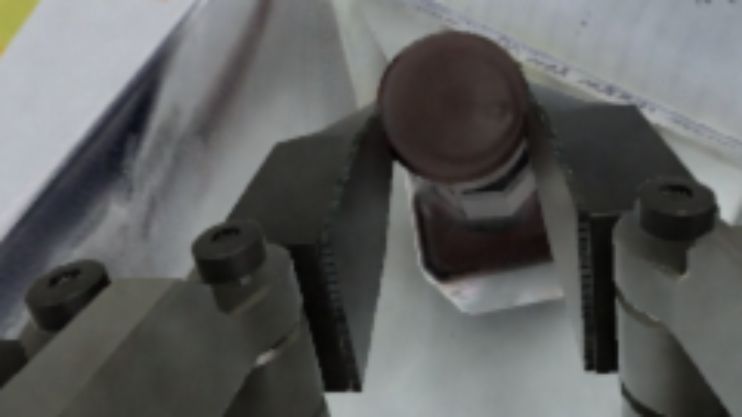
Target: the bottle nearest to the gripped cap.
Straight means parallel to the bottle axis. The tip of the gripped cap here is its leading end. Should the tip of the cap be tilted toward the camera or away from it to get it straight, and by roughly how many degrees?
Toward the camera, 15°
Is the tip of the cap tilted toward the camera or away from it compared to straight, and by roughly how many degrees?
Away from the camera, 15°
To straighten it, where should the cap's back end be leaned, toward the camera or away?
It should be leaned away from the camera.
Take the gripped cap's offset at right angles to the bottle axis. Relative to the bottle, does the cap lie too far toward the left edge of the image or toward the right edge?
It lies too far toward the left edge.
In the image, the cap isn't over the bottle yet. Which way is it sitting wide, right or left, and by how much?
Left, 2.8 mm
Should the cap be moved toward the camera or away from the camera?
toward the camera
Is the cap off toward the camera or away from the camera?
away from the camera
